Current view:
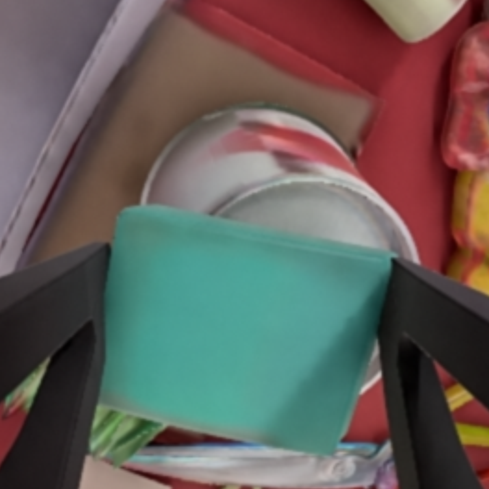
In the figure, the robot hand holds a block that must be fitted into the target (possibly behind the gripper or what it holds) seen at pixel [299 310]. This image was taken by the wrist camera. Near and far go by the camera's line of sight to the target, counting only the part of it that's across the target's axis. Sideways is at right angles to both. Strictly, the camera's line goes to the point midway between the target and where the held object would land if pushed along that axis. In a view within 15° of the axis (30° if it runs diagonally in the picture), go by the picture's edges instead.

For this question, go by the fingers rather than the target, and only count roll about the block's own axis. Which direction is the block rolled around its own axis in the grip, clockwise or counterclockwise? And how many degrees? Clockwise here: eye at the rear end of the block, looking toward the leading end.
Clockwise, 9 deg
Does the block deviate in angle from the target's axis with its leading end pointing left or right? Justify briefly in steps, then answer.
Leading end at (250,331)
10 mm back along its center line: (251,357)
If it were straight, that would be at (261,357)
The difference has a component of 8.6 px left
At about 6.0 px/mm, that's 8.6 / 6.0 = 1.4 mm
Its rear end leans asin(1.4 / 10) = 8° that way, so its leading end points right
=> Right
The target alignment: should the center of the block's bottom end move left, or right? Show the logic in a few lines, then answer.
Leading end at (250,331), target at (299,310)
Gap along the axis ≈ 6.8 mm
Pushed straight in, it lands at (244,316)
Its miss has a component of 51.9 px left
Scale that way ≈ 5.15 px/mm
Offset = 51.9 / 5.15 = 10.1 mm
=> Right
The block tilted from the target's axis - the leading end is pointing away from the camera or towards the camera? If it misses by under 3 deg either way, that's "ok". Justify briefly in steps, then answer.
Leading end at (250,331)
10 mm back along its center line: (251,357)
If it were straight, that would be at (261,357)
The difference has a component of 4.1 px towards the camera
At about 5.14 px/mm, that's 4.1 / 5.14 = 0.8 mm
Its rear end leans asin(0.8 / 10) = 5° that way, so its leading end points away from the camera
=> Away
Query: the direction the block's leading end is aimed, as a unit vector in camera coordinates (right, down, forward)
[-0.03, -0.10, 0.99]
